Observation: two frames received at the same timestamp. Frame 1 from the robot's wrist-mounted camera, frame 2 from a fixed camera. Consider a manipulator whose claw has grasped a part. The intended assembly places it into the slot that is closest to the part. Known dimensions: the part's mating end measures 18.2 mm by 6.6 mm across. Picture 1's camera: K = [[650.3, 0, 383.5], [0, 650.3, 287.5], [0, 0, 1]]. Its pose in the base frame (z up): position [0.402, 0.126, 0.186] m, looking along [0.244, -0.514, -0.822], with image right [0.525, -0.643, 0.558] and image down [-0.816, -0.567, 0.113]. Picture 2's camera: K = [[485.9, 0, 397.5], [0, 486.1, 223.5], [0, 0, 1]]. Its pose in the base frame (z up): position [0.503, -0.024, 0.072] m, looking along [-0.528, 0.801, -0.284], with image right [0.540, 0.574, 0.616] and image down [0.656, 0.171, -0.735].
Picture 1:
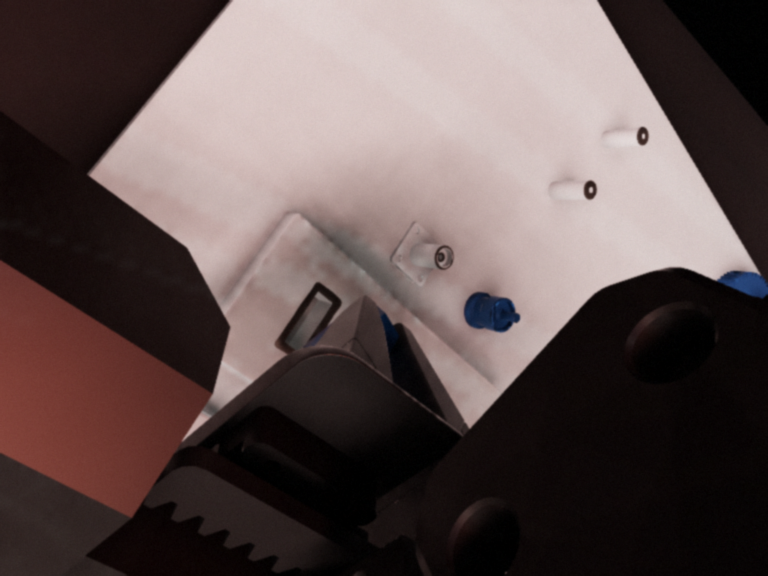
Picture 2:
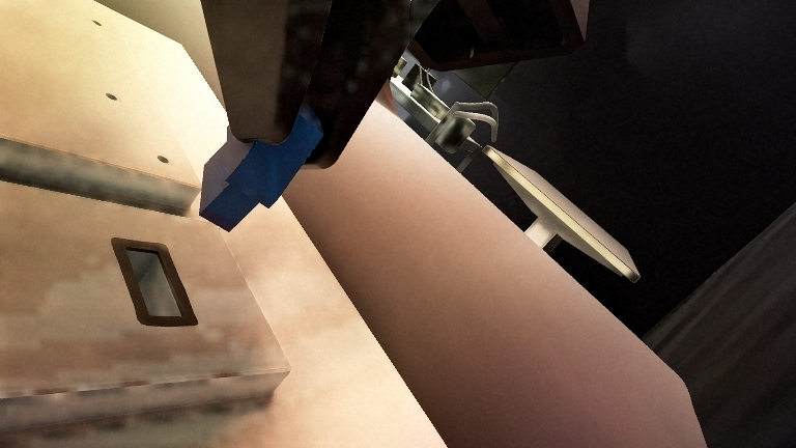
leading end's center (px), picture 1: (332, 336)
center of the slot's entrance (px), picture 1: (309, 322)
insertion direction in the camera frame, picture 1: [-0.56, -0.11, 0.82]
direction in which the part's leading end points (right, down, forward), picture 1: [-0.54, 0.04, 0.84]
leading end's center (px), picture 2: (215, 196)
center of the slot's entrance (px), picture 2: (154, 280)
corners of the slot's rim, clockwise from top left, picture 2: (124, 246), (158, 250), (185, 316), (149, 316)
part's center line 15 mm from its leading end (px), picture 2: (265, 146)
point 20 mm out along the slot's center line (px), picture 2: (203, 208)
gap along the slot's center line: 21.7 mm
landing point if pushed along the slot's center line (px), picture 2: (164, 273)
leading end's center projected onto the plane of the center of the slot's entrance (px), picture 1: (298, 324)
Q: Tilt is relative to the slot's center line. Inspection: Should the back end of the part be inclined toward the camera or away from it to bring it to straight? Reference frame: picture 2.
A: The back end should be inclined 1.7° away from the camera.
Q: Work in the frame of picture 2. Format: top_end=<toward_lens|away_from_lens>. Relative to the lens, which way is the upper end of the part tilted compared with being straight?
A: top_end=toward_lens
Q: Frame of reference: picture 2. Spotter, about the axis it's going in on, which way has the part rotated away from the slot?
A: Clockwise
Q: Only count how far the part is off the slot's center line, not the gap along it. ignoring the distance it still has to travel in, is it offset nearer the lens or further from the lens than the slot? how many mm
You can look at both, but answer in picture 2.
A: further from the lens, 3.8 mm
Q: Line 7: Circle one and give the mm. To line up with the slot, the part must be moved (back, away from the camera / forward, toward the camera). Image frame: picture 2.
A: Forward, toward the camera, 3.8 mm
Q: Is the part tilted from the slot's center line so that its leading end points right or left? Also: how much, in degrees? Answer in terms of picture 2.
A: left, 9.0°
